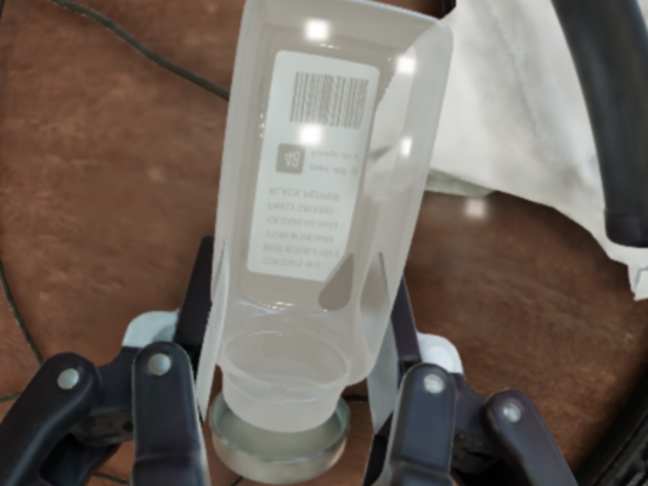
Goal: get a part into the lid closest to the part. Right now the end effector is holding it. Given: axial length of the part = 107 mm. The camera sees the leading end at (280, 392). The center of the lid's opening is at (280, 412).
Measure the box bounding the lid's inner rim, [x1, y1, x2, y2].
[214, 376, 346, 457]
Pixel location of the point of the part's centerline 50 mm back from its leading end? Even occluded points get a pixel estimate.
(306, 238)
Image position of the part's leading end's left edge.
(222, 384)
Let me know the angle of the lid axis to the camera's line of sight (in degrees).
51.7 degrees
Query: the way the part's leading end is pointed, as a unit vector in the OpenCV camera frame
[-0.15, 0.86, 0.49]
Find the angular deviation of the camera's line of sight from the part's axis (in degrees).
51.5 degrees
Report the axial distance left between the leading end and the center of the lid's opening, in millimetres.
6 mm
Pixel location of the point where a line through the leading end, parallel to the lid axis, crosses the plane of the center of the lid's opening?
(279, 406)
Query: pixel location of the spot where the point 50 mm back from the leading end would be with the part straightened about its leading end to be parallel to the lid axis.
(288, 234)
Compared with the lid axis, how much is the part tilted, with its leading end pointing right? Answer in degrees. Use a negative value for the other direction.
-5.5
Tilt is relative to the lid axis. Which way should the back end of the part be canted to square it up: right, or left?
It should be canted left.
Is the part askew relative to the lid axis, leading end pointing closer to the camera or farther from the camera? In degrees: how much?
Farther, 3.3 degrees
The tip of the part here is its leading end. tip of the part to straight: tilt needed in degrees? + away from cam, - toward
-3.3°
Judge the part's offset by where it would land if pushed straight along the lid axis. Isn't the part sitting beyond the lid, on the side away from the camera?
Yes
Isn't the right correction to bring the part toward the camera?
Yes
